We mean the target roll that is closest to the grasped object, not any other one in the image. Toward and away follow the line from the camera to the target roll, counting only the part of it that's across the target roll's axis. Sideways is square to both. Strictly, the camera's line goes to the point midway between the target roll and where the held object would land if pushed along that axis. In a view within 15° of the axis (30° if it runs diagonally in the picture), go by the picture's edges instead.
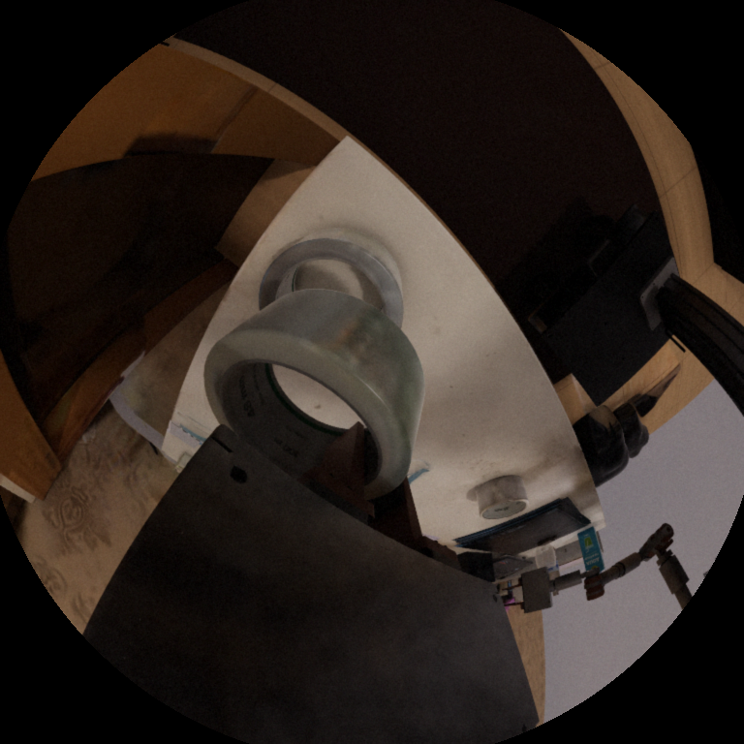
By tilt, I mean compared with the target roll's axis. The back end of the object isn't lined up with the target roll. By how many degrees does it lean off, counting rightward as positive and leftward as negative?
-12°

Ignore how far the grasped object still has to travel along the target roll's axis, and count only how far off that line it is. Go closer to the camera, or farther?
Closer.

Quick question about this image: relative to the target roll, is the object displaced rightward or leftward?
It's displaced rightward.
